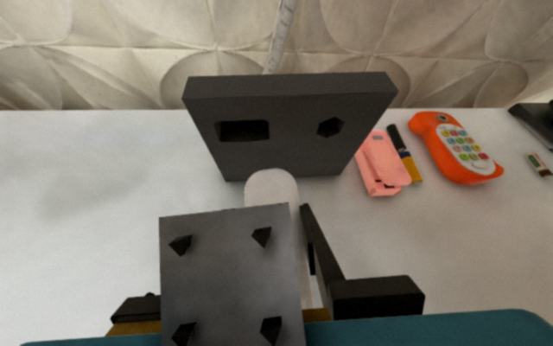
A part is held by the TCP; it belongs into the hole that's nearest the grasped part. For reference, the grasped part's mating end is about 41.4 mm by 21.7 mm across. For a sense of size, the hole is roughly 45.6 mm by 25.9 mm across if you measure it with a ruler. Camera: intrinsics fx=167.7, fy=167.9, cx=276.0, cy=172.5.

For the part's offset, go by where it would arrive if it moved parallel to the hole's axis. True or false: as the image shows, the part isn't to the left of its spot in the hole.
True

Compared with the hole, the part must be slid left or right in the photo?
Left

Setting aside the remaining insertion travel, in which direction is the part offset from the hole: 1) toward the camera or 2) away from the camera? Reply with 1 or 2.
2

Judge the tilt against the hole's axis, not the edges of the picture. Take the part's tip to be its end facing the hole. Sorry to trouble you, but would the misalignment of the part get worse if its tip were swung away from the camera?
No

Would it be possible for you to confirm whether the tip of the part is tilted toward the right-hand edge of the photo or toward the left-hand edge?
It is tilted toward the left-hand edge.

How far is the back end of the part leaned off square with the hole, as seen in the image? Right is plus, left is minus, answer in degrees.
3°

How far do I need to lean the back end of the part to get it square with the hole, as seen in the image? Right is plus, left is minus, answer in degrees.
-3°
